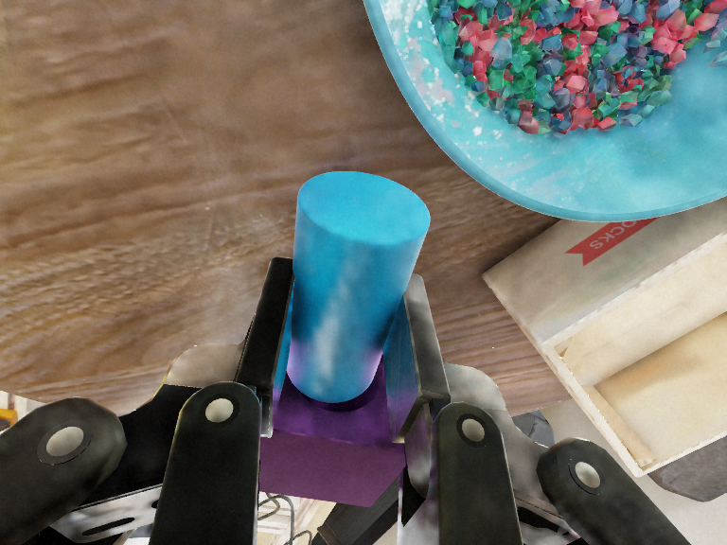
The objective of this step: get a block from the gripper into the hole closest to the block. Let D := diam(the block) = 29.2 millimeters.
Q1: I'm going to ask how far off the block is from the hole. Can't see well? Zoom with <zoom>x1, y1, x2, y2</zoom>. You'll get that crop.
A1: <zoom>180, 140, 570, 530</zoom>
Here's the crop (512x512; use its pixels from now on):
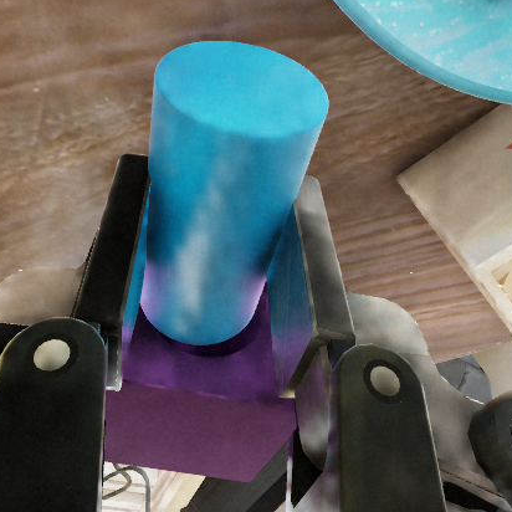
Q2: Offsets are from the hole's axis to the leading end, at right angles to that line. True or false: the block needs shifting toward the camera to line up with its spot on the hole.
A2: False
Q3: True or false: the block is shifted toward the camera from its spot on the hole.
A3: True
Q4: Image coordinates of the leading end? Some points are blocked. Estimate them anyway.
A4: (198, 291)
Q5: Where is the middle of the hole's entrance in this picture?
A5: (206, 297)
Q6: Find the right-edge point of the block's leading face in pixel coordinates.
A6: (255, 308)
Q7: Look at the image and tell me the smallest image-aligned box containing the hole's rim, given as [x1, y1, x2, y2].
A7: [144, 248, 266, 356]
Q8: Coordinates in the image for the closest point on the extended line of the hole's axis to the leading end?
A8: (210, 287)
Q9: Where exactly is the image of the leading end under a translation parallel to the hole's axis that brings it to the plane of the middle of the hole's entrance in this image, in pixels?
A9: (195, 301)
